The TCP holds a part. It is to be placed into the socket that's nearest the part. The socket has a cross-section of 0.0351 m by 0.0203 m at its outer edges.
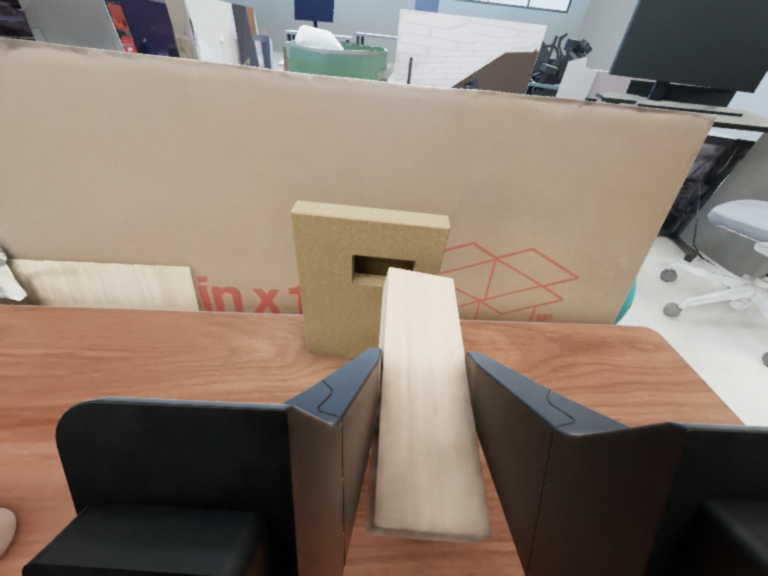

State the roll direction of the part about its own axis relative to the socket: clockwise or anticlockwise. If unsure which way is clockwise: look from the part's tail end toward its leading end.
clockwise
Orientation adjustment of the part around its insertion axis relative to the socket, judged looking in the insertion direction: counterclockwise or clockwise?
counterclockwise
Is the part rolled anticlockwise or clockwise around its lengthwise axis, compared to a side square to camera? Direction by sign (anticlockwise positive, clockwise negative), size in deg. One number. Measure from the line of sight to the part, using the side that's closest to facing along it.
-17
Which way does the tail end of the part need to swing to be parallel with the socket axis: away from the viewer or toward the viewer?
toward
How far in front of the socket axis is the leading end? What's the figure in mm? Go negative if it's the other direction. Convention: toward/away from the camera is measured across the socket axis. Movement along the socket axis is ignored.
16.6
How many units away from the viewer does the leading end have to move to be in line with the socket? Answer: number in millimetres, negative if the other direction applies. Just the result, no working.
16.6
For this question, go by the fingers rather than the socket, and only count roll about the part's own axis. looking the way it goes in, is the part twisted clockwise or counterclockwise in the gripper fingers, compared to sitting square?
clockwise
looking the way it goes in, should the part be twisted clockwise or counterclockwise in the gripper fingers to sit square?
counterclockwise
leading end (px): (417,283)
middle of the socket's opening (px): (383,272)
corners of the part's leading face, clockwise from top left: (389,265), (453,277), (443,299), (382,288)
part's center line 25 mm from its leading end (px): (418,328)
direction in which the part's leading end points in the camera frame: [0.05, -0.71, 0.70]
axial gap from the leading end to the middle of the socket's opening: 28.7 mm
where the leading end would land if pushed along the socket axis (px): (416,248)
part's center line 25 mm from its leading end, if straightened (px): (418,323)
